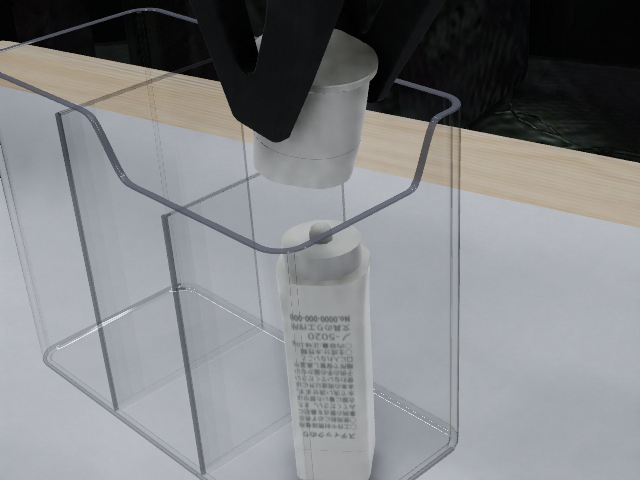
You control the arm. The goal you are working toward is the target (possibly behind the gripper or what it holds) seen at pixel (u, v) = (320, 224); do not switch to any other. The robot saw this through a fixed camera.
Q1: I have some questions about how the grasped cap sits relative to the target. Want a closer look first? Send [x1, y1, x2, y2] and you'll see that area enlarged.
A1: [190, 20, 440, 270]
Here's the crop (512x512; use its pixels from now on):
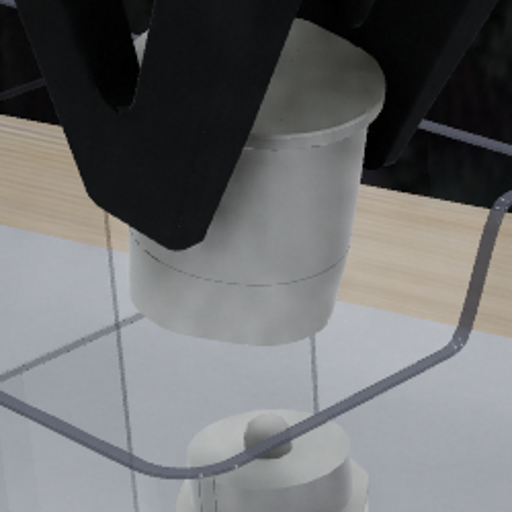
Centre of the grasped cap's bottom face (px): x=235, y=284
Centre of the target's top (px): x=266, y=418
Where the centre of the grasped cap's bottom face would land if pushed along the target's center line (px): x=246, y=442
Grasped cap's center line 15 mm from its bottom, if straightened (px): x=225, y=155
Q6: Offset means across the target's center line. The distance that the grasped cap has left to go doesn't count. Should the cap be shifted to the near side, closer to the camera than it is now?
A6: No
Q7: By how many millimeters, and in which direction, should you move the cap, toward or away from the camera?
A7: 5.3 mm away from the camera
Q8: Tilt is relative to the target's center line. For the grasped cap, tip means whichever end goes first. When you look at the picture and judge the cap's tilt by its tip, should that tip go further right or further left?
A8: The tip should go further right.
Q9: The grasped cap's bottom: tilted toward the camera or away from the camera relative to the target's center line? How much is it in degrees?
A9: Away, 9°
